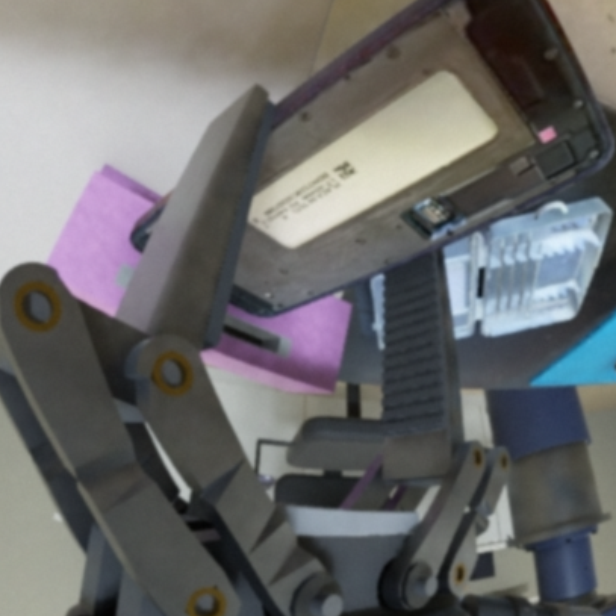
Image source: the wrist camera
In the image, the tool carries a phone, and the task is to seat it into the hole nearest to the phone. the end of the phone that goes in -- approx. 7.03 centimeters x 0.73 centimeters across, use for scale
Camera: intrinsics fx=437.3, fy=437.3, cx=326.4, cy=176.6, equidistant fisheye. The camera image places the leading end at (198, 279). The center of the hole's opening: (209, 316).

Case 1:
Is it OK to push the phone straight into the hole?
Not yet. Tilt the phone's rear end 3° toward the bottom of the picture and 14° toward the viewer, pivoting on its leading end. Shift the phone 15.4 mm toward the bottom of the picture and 1.8 mm away from the viewer. Then guide it straight in.
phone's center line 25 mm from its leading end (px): (236, 259)
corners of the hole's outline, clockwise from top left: (135, 270), (281, 337), (277, 353), (127, 288)
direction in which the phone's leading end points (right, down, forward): [-0.74, 0.45, 0.51]
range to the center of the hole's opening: 18.6 cm
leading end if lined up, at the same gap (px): (216, 314)
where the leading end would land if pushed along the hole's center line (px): (192, 282)
